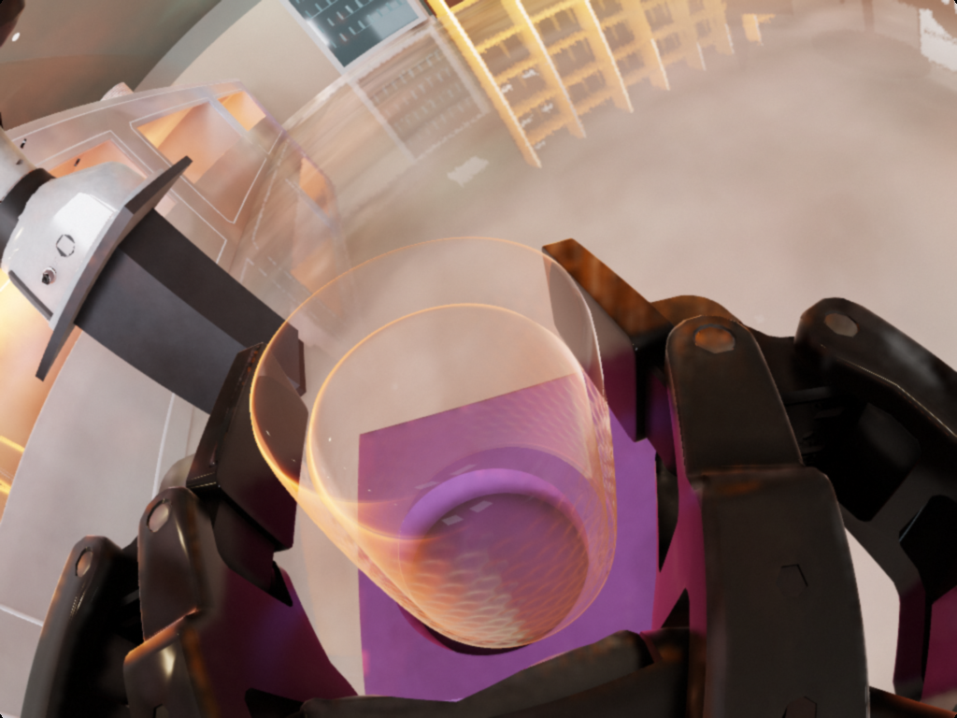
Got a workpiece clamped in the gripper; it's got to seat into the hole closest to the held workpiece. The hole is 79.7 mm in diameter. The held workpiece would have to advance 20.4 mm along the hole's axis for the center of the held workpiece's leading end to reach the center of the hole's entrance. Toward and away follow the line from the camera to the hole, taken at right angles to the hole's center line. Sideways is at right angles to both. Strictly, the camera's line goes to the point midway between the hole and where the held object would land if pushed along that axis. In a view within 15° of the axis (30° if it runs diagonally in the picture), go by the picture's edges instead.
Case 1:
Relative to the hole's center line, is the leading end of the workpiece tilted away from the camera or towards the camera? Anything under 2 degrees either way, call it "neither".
neither
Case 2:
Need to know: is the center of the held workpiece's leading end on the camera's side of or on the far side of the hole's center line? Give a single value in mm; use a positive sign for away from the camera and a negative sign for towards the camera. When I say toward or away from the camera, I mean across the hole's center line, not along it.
-5.5
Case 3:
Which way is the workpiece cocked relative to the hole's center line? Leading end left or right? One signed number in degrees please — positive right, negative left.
-1
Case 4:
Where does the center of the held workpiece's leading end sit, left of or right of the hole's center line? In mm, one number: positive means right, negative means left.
+8.4
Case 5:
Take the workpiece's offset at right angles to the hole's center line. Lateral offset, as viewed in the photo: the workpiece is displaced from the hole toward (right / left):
Right
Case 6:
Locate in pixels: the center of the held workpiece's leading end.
[500, 536]
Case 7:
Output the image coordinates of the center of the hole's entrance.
[484, 555]
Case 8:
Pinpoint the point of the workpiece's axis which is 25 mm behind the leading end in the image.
[485, 506]
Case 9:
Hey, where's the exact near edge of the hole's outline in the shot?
[538, 639]
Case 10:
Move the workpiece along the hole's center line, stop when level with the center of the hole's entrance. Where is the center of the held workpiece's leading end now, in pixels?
[510, 555]
